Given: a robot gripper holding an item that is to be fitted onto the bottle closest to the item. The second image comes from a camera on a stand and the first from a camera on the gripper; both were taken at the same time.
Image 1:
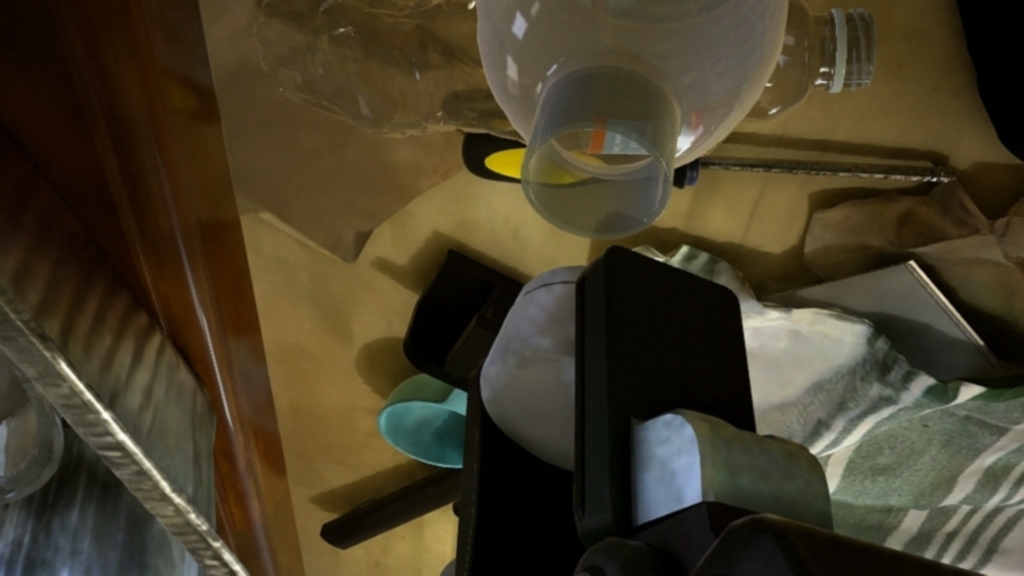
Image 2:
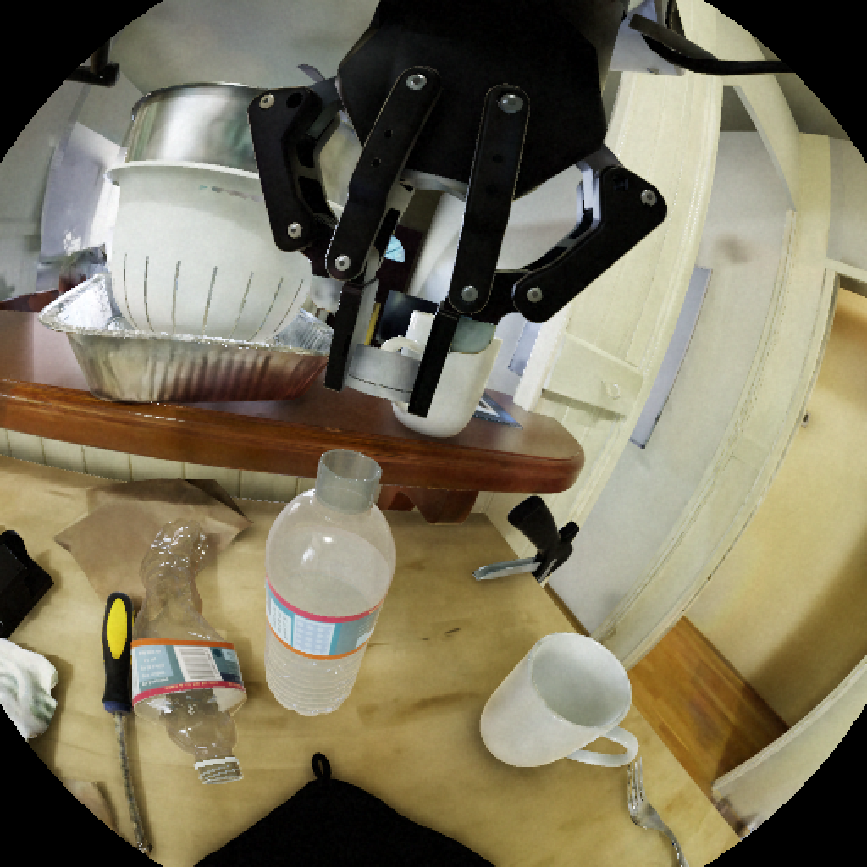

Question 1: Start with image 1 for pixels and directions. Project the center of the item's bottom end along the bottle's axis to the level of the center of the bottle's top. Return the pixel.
[627, 182]
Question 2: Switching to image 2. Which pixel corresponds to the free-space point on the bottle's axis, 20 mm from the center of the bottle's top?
[362, 419]
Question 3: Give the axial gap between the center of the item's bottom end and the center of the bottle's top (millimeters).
33.4 mm
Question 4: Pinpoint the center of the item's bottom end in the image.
[379, 393]
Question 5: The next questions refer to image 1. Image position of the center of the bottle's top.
[594, 185]
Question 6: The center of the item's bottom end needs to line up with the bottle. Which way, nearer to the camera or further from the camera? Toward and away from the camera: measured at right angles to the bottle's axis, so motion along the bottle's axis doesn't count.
further
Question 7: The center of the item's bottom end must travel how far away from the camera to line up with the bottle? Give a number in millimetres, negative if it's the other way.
1.9
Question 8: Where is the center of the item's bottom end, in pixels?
[600, 335]
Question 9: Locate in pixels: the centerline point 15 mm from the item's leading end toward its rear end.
[568, 414]
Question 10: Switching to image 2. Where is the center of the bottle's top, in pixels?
[351, 464]
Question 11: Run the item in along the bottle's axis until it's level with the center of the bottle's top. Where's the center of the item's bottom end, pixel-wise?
[358, 471]
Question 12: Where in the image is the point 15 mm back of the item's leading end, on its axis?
[390, 352]
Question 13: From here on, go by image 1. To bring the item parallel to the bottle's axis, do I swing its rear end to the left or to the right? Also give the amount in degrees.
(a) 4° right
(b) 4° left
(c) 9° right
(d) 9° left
c
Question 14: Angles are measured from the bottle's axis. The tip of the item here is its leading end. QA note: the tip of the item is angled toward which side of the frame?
Right
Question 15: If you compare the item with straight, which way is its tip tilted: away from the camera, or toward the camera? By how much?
Away from the camera, 3 degrees
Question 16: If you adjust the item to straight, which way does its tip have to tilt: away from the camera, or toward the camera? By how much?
Toward the camera, 3 degrees
